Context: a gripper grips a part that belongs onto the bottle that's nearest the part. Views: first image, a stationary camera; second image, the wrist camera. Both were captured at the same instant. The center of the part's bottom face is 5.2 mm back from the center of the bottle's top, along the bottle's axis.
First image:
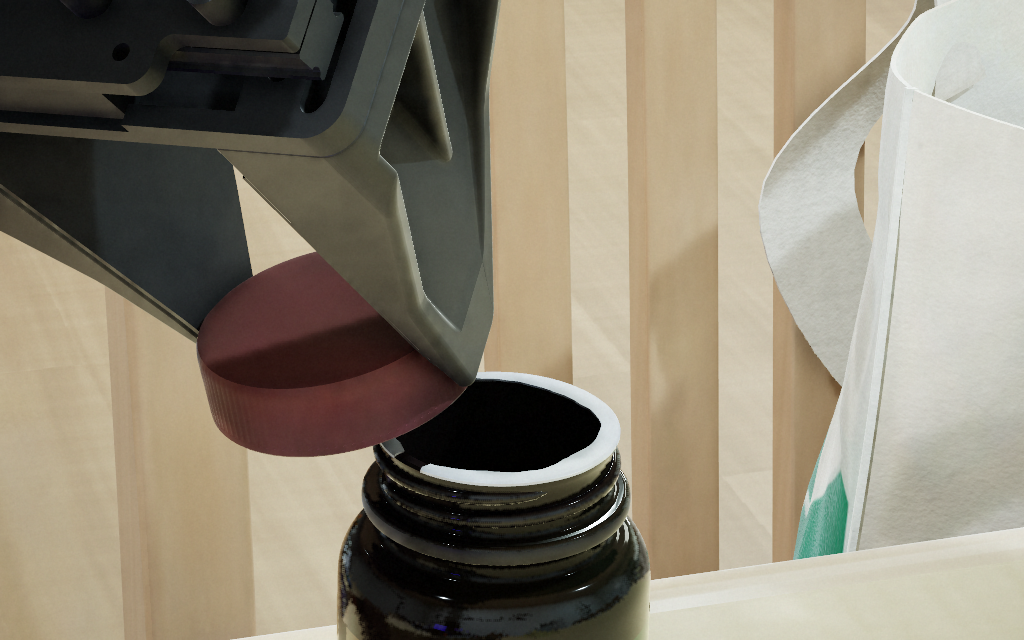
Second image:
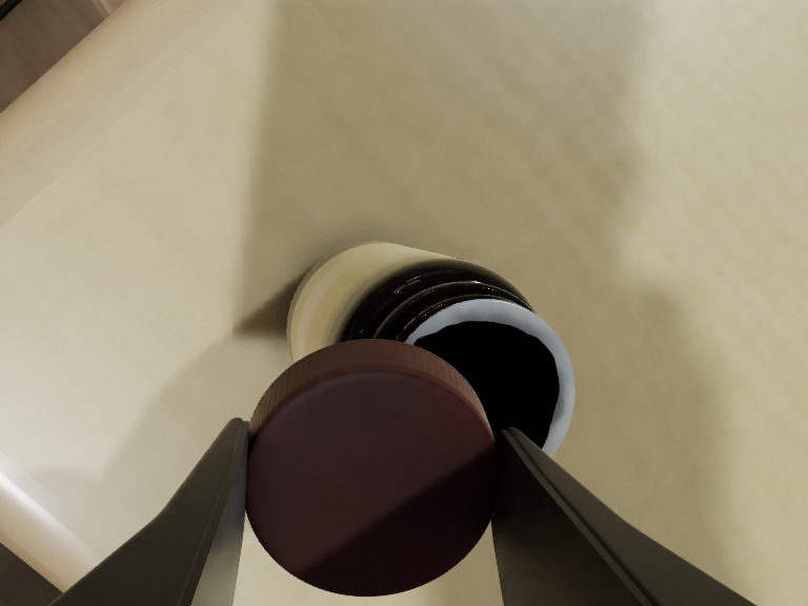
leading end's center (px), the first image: [345, 378]
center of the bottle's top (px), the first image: [497, 424]
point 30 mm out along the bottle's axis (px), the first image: [502, 237]
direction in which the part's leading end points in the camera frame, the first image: [0.20, 0.84, 0.50]
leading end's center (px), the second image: [369, 453]
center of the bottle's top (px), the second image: [482, 400]
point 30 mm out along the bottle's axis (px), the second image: [555, 448]
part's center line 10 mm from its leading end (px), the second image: [373, 483]
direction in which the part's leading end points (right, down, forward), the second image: [-0.10, -0.30, 0.95]
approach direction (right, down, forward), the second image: [-0.26, -0.12, 0.96]
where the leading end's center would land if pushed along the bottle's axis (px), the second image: [362, 444]
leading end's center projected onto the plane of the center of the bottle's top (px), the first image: [345, 410]
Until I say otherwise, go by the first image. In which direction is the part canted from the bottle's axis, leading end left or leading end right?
right
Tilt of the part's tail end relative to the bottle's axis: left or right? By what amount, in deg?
13.1 deg left
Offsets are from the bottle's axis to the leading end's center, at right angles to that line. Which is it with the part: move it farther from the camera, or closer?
Move it closer to the camera, 3.9 mm.
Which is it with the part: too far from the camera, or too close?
Too far from the camera, 3.9 mm.
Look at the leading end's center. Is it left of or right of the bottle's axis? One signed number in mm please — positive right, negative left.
-22.5
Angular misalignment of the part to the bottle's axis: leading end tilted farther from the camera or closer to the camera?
farther
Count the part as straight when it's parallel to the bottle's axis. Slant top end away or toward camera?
away
